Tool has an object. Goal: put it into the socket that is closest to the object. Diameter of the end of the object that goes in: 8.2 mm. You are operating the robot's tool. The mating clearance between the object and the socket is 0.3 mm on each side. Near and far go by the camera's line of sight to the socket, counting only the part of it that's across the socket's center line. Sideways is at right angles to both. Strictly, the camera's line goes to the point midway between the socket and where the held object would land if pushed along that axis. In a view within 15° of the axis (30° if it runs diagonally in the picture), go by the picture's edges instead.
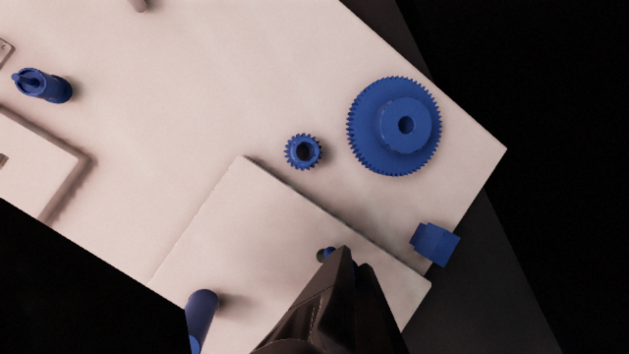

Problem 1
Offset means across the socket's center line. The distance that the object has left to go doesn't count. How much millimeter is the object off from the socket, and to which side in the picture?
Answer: 4.2 mm to the right

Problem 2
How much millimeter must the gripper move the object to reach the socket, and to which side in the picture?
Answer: 4.2 mm to the left
